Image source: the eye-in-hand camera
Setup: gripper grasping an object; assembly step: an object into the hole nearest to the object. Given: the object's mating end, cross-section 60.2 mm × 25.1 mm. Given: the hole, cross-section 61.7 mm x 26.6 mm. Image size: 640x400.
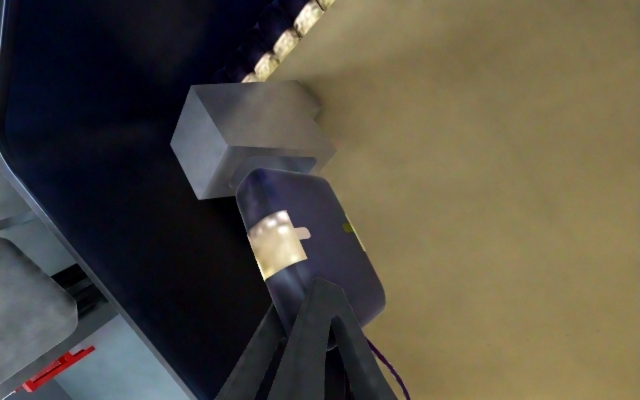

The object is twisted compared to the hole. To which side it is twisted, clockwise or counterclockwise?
Clockwise
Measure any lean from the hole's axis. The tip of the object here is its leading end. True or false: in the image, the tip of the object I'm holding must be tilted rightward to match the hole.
False
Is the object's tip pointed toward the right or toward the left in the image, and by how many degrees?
Toward the right, 8°
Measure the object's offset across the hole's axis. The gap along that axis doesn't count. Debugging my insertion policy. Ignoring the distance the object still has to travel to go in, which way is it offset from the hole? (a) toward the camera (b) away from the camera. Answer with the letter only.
a
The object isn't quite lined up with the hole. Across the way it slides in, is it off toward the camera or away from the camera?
toward
